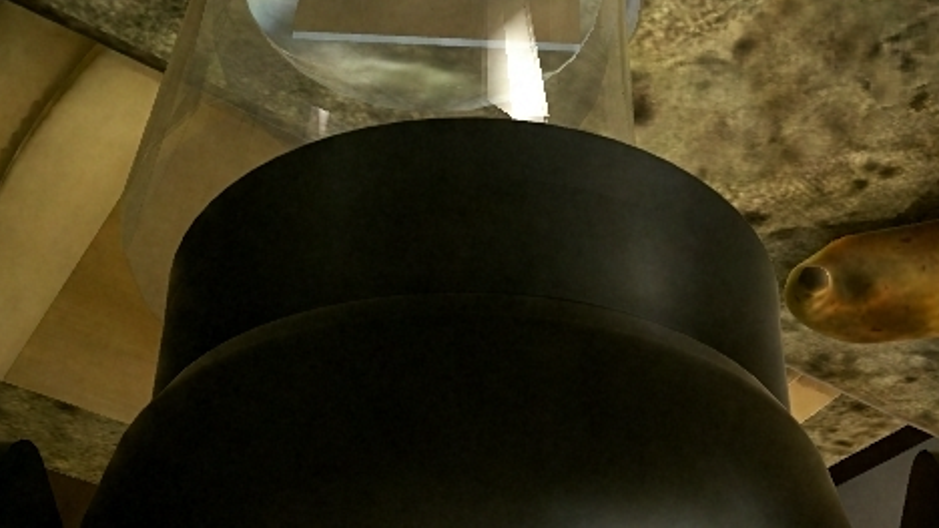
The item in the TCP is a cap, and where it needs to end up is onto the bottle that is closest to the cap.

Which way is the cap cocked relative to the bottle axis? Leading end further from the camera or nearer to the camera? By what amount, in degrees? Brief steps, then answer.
Leading end at (472, 325)
10 mm back along its center line: (470, 438)
If it were straight, that would be at (466, 436)
The difference has a component of 1.3 px further from the camera
At about 7.06 px/mm, that's 1.3 / 7.06 = 0.2 mm
Its tail end leans asin(0.2 / 10) = 1° that way, so its leading end points nearer to the camera
Answer: 1° nearer
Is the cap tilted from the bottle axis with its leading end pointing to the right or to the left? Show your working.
Leading end at (472, 325)
10 mm back along its center line: (470, 438)
If it were straight, that would be at (466, 436)
The difference has a component of 4.3 px to the right
At about 13.54 px/mm, that's 4.3 / 13.54 = 0.3 mm
Its tail end leans asin(0.3 / 10) = 2° that way, so its leading end points to the left
Answer: Left
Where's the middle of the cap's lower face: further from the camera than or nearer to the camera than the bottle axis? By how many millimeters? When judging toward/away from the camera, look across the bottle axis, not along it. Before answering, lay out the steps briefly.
Leading end at (472, 325), bottle at (379, 285)
Gap along the axis ≈ 4.9 mm
Pushed straight on, it lands at (475, 277)
Its miss has a component of 16.8 px nearer to the camera
Scale that way ≈ 7.39 px/mm
Offset = 16.8 / 7.39 = 2.3 mm
Answer: 2.3 mm nearer
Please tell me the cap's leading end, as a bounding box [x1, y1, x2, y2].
[169, 114, 776, 469]
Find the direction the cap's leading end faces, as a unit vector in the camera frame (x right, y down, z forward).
[0.02, -0.74, 0.67]
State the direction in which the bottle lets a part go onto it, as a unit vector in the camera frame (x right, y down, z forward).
[0.05, -0.72, 0.69]
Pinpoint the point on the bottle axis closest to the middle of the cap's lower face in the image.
(373, 333)
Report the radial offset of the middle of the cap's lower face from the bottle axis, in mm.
8.2
